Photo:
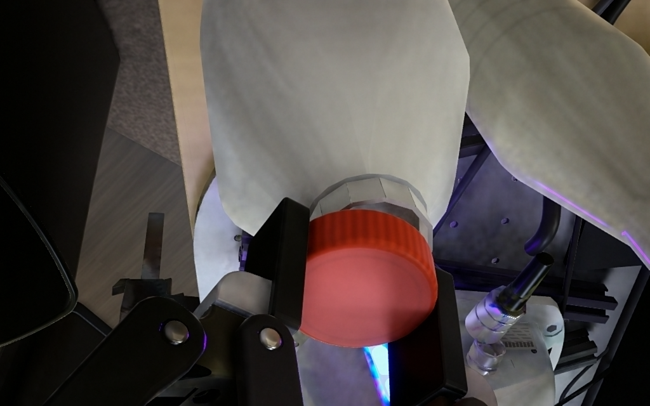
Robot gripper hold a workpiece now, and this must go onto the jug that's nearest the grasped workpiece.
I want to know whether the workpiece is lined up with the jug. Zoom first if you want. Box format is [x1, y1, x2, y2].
[240, 80, 540, 380]
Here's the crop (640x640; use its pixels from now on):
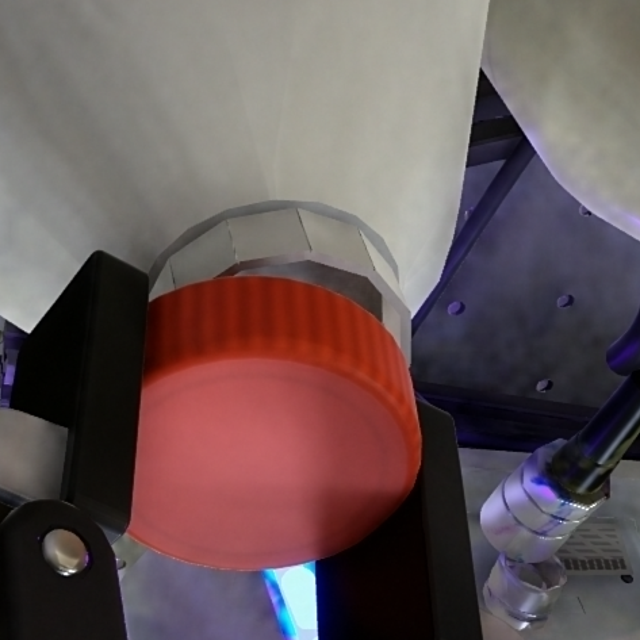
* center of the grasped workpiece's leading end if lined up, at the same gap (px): (290, 385)
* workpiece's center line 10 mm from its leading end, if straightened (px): (262, 447)
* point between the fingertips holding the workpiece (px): (237, 373)
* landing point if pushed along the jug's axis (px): (242, 367)
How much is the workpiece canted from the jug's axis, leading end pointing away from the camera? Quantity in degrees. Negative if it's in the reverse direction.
-1.4
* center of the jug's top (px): (282, 361)
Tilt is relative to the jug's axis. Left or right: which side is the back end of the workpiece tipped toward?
Left
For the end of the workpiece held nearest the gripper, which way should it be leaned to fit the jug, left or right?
right
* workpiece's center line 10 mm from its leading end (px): (250, 451)
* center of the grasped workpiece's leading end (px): (248, 391)
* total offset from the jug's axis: 0.5 cm
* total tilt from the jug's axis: 8.8 deg
